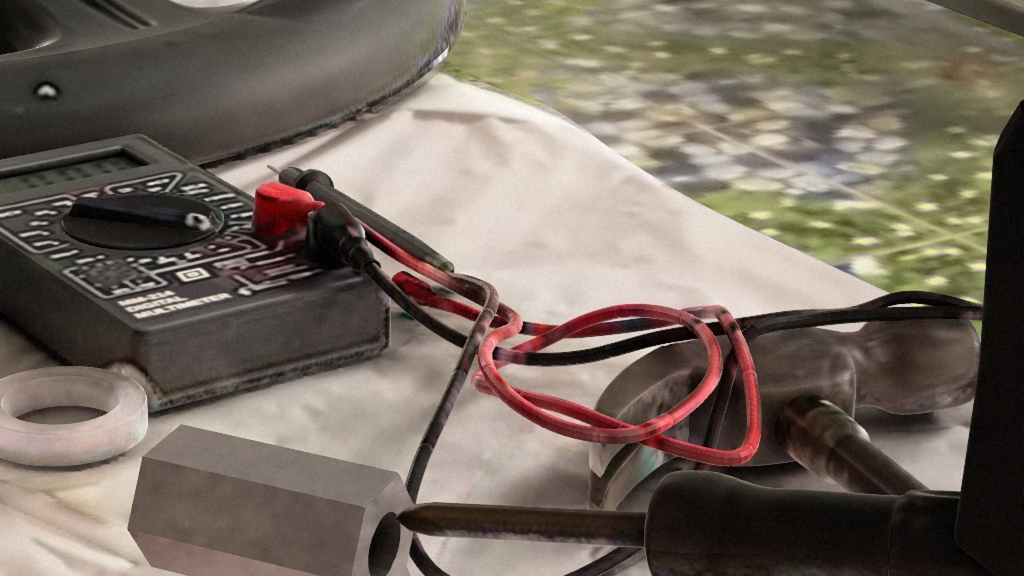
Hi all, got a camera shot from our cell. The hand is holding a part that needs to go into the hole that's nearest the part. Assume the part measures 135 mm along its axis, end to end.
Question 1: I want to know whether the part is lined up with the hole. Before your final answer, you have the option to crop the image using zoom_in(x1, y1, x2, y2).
zoom_in(310, 346, 540, 576)
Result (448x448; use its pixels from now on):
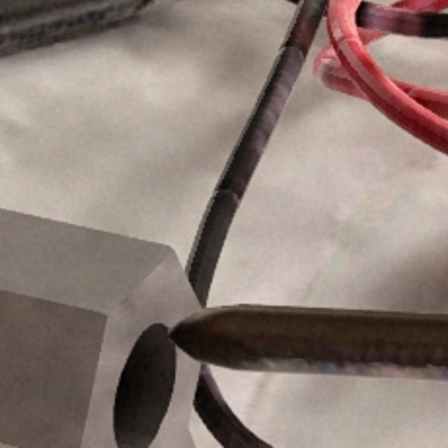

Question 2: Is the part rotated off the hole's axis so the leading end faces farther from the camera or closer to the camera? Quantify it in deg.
Farther, 5°

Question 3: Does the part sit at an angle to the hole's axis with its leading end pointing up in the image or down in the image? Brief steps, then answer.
Leading end at (171, 333)
20 mm back along its center line: (369, 347)
If it were straight, that would be at (372, 379)
The difference has a component of 30.3 px up in the image
At about 11.36 px/mm, that's 30.3 / 11.36 = 2.7 mm
Its tail end leans asin(2.7 / 20) = 8° that way, so its leading end points down in the image
Answer: Down

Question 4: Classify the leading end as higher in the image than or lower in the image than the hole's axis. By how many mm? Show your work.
Leading end at (171, 333), hole at (145, 390)
Gap along the axis ≈ 1.6 mm
Pushed straight in, it lands at (155, 329)
Its miss has a component of 61.9 px up in the image
Scale that way ≈ 11.15 px/mm
Offset = 61.9 / 11.15 = 5.6 mm
Answer: Higher, 5.6 mm

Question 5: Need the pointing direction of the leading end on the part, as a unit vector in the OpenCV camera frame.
[-0.89, -0.02, 0.45]

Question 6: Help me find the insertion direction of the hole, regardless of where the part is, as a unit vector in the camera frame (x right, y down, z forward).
[-0.91, -0.17, 0.38]

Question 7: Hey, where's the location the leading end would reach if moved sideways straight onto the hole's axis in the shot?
(160, 394)
